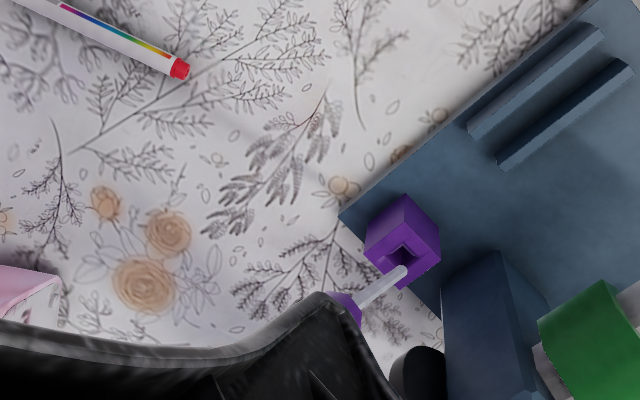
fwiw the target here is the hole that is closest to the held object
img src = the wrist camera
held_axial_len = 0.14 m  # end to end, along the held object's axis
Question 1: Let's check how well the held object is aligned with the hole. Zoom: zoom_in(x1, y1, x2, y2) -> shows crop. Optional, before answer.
zoom_in(330, 150, 490, 310)
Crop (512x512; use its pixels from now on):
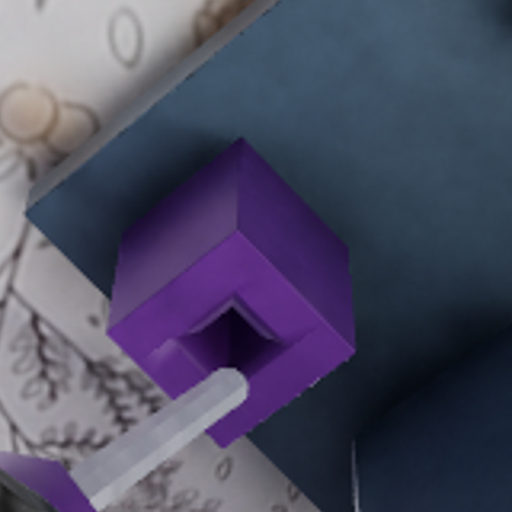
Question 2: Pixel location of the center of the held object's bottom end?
(232, 384)
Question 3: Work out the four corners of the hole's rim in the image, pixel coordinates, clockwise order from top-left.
(175, 339), (233, 294), (284, 347), (226, 390)
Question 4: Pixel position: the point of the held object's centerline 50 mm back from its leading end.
(125, 461)
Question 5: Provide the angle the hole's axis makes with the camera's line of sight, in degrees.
28 degrees
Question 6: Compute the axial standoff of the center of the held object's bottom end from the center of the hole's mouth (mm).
25 mm
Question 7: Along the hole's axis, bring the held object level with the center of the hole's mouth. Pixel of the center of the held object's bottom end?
(235, 298)
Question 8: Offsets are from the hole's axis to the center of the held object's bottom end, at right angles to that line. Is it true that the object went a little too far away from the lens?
No
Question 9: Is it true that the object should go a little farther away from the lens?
Yes
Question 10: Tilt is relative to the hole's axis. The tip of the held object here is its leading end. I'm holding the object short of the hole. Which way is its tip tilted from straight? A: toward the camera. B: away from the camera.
B
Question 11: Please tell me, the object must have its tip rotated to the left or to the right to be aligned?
To the left.
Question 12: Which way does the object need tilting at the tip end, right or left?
Left
